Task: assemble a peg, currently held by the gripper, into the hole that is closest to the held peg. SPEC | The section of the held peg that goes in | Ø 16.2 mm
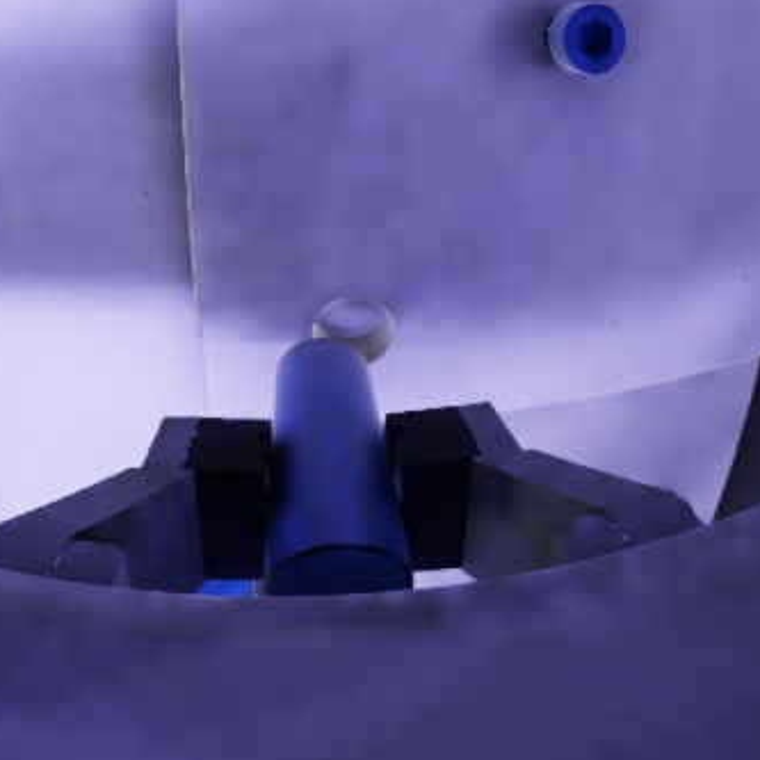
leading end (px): (322, 377)
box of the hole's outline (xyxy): [312, 296, 394, 367]
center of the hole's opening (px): (353, 333)
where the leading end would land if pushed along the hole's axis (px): (319, 320)
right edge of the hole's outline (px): (394, 327)
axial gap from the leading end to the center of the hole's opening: 22.6 mm
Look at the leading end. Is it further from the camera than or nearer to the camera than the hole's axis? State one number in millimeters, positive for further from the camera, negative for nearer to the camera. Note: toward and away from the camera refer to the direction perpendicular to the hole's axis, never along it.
-3.8
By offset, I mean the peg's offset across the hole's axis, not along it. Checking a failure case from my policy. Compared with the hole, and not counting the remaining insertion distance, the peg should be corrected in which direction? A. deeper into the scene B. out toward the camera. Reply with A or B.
A
